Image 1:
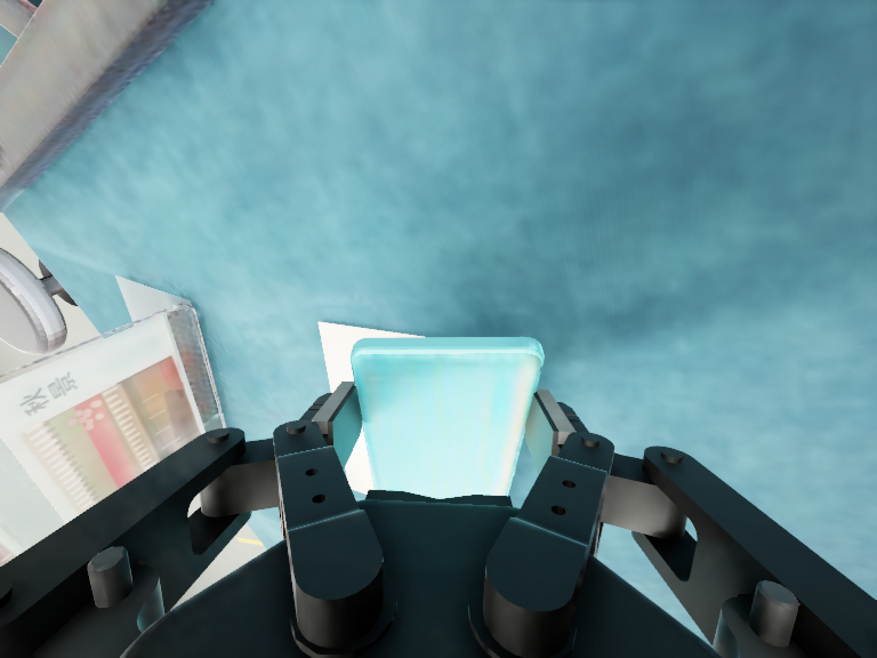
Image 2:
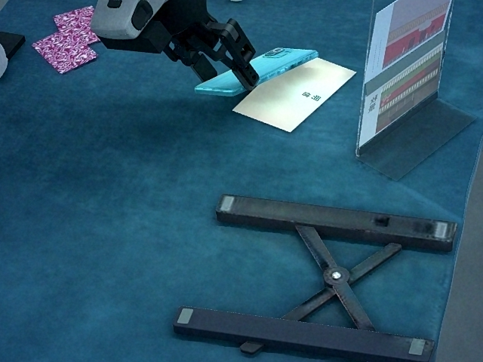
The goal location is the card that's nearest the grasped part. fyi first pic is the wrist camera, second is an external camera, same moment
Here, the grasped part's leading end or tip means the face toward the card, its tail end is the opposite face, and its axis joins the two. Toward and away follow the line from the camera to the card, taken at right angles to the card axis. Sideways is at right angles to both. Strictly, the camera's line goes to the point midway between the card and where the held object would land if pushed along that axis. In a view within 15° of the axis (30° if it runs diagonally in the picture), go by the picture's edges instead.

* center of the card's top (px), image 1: [400, 433]
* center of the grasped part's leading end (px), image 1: [438, 453]
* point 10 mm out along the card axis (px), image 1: [393, 446]
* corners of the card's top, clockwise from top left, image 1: [310, 316], [481, 345], [475, 530], [348, 489]
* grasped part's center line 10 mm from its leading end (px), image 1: [438, 473]
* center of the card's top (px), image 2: [293, 89]
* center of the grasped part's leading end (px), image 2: [257, 74]
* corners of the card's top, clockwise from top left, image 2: [228, 108], [295, 49], [357, 71], [292, 134]
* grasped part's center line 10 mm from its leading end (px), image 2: [256, 66]
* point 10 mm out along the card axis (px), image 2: [293, 83]
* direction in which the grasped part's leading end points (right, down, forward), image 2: [0.18, 0.92, 0.35]
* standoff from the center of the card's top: 27.0 mm
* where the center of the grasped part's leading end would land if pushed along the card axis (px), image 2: [259, 91]
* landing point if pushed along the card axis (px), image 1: [456, 415]
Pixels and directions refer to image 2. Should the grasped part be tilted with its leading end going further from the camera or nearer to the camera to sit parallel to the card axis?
further
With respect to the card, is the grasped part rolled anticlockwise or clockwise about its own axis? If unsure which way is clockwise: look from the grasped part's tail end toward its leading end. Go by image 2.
clockwise
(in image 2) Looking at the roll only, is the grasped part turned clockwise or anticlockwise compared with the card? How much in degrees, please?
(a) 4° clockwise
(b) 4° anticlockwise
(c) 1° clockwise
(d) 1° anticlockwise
a
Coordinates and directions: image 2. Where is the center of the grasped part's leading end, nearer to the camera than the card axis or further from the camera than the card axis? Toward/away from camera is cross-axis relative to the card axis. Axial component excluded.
further
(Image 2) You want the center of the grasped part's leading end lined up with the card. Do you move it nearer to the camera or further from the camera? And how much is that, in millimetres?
nearer, 1.9 mm
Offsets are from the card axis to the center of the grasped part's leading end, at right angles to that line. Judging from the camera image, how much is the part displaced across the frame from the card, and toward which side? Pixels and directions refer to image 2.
42.6 mm toward the left
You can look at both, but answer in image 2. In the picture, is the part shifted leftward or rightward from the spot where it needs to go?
It's shifted leftward.
